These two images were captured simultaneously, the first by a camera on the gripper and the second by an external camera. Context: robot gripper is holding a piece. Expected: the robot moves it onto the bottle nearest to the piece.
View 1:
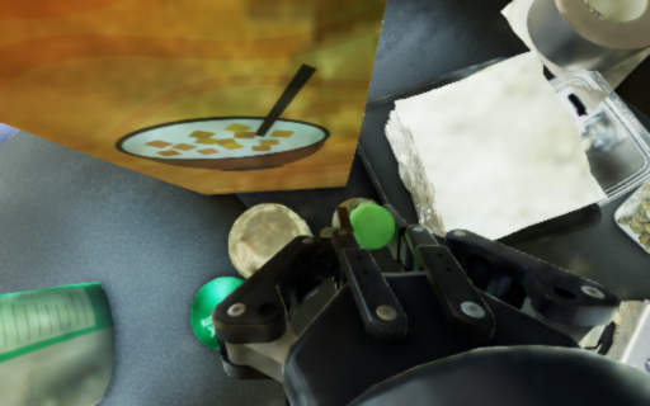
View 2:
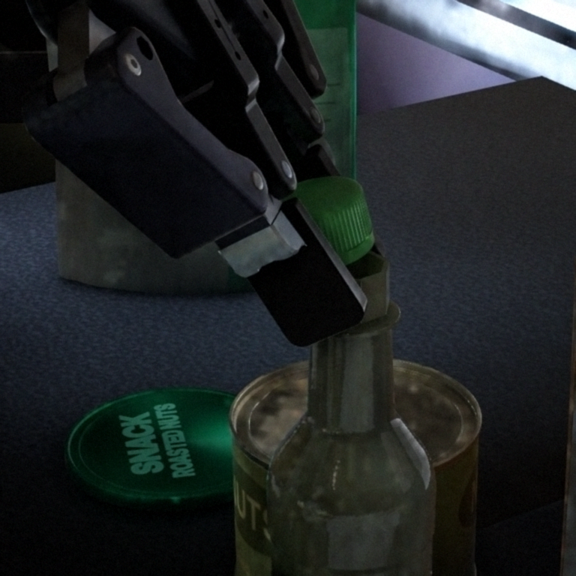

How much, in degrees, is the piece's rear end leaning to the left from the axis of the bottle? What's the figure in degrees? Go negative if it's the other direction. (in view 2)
+12
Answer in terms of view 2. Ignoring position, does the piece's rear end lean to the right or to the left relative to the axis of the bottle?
left
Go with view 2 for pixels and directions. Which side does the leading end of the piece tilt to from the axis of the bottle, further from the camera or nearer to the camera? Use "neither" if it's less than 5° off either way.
neither
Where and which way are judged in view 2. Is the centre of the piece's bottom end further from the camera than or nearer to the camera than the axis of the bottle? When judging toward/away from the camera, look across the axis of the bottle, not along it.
further
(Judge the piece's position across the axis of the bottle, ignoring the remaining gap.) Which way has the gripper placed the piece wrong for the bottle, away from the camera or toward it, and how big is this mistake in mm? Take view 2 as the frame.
Away from the camera, 1.9 mm.
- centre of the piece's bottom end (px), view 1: (368, 224)
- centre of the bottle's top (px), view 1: (367, 214)
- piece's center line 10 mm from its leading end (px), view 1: (371, 226)
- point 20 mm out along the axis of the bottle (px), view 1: (372, 210)
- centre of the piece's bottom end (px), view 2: (325, 250)
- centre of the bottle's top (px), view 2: (350, 264)
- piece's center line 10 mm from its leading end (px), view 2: (317, 215)
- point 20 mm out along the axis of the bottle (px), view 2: (350, 193)
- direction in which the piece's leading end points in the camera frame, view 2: [0.23, 0.88, 0.43]
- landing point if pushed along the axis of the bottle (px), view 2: (325, 261)
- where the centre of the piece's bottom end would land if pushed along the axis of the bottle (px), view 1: (367, 224)
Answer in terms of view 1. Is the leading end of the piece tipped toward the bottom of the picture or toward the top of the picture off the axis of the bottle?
up
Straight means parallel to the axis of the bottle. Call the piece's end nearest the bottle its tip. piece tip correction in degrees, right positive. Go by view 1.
3
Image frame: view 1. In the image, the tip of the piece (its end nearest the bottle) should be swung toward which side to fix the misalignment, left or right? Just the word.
right
